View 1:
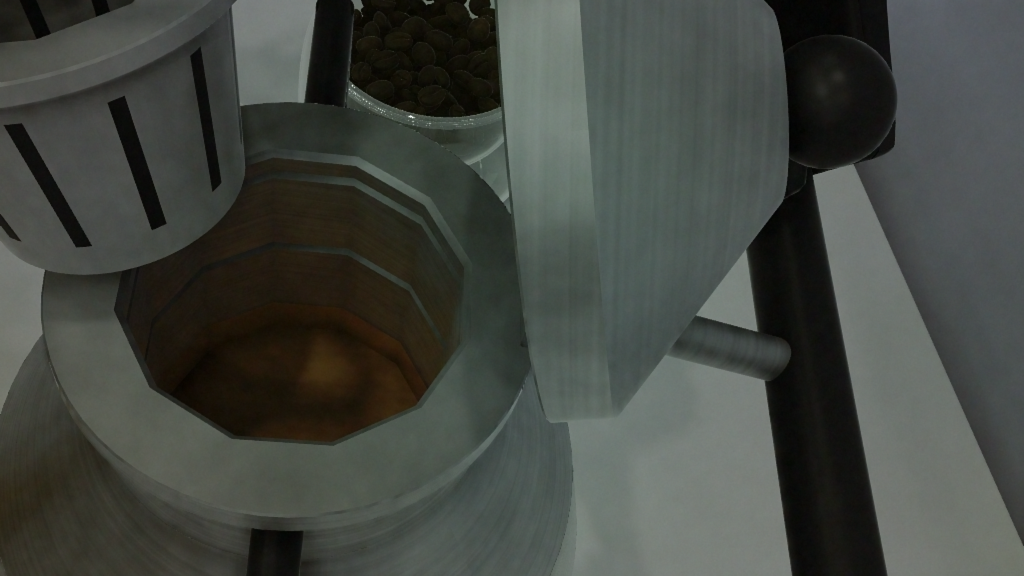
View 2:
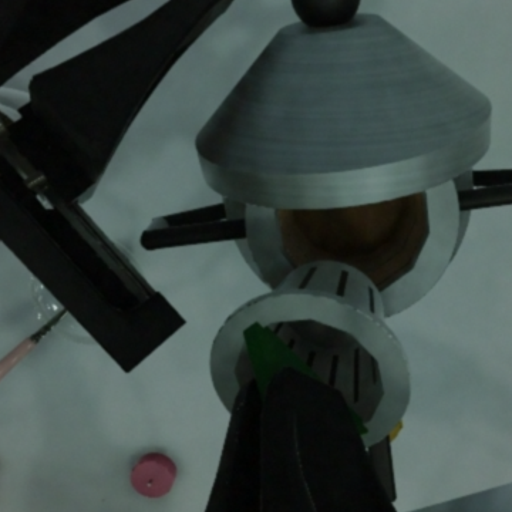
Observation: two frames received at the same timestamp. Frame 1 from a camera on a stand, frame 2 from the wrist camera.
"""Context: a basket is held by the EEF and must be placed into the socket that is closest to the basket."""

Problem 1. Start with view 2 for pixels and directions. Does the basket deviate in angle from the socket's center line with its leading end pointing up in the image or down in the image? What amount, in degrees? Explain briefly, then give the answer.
Leading end at (329, 307)
30 mm back along its center line: (312, 365)
If it were straight, that would be at (328, 343)
The difference has a component of 24.4 px down in the image
At about 3.41 px/mm, that's 24.4 / 3.41 = 7.2 mm
Its tail end leans asin(7.2 / 30) = 14° that way, so its leading end points up in the image
Final answer: Up, 14°
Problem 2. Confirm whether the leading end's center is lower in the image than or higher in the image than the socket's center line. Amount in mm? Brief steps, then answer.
Leading end at (329, 307), socket at (352, 222)
Gap along the axis ≈ 4.8 mm
Pushed straight in, it lands at (329, 302)
Its miss has a component of 80.0 px down in the image
Scale that way ≈ 3.01 px/mm
Offset = 80.0 / 3.01 = 26.6 mm
Final answer: Lower, 26.6 mm
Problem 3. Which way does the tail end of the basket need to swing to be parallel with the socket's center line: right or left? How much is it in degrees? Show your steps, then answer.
Leading end at (329, 307)
30 mm back along its center line: (312, 365)
If it were straight, that would be at (328, 343)
The difference has a component of 16.0 px left
At about 3.68 px/mm, that's 16.0 / 3.68 = 4.3 mm
Its tail end leans asin(4.3 / 30) = 8° that way, so its leading end points right
Final answer: Right, 8°
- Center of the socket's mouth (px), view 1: (300, 286)
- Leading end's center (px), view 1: (121, 186)
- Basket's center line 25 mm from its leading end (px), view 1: (60, 33)
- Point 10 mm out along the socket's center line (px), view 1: (302, 245)
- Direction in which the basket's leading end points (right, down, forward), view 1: [0.05, 0.68, 0.73]
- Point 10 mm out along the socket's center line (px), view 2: (353, 228)
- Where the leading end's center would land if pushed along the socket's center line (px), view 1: (125, 207)
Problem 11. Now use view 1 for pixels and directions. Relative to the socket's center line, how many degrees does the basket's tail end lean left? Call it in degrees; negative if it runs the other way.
+10
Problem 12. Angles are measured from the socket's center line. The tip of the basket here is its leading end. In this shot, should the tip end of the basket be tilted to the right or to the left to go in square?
It should be tilted to the left.
